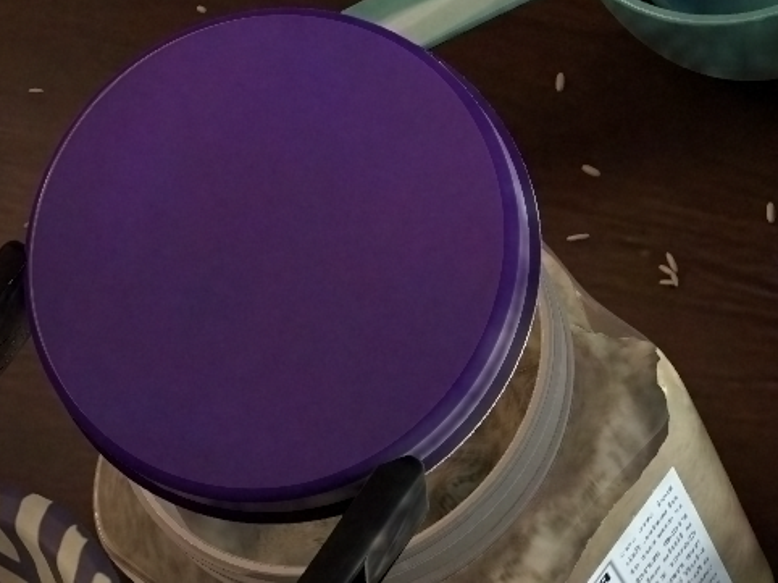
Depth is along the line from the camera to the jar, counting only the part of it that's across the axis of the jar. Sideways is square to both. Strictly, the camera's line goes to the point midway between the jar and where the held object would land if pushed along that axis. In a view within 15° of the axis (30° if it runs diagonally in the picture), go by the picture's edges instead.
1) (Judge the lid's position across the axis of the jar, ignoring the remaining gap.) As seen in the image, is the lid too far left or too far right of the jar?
Too far right
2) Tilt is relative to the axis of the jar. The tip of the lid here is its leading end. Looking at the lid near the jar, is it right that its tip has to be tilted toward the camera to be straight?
Yes
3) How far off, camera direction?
2.5 mm too far from the camera.
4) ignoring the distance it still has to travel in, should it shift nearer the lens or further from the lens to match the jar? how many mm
nearer the lens, 2.5 mm
